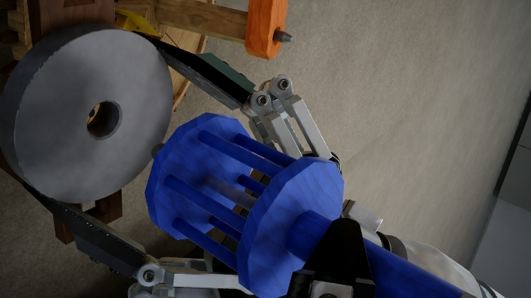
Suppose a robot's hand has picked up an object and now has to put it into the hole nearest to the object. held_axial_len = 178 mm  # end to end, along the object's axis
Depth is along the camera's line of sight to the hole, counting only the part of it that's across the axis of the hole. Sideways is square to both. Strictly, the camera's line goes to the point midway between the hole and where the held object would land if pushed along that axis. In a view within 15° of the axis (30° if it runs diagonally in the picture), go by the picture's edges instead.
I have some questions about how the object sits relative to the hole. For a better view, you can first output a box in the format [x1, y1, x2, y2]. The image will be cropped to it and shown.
[20, 50, 210, 240]
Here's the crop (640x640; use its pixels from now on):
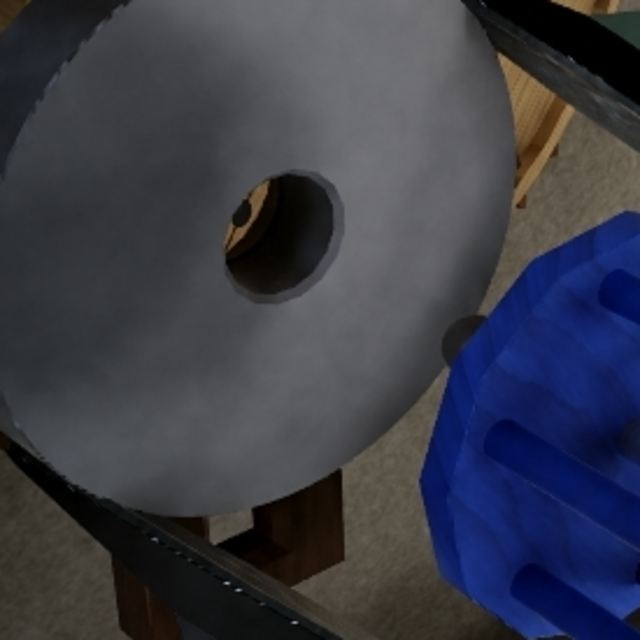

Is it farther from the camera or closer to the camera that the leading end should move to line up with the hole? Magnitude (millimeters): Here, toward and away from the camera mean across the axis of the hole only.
2.7 mm closer

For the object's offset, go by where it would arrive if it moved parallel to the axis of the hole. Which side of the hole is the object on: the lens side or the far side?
the far side

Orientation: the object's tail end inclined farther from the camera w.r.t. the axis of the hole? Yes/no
No

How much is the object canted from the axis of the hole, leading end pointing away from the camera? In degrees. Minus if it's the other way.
4
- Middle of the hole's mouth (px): (285, 237)
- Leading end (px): (454, 335)
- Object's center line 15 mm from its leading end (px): (533, 380)
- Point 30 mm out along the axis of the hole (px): (438, 323)
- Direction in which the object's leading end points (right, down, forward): [-0.74, -0.35, 0.57]
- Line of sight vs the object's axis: 44°
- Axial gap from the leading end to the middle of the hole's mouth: 30.7 mm
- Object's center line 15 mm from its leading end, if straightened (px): (539, 383)
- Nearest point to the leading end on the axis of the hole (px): (441, 326)
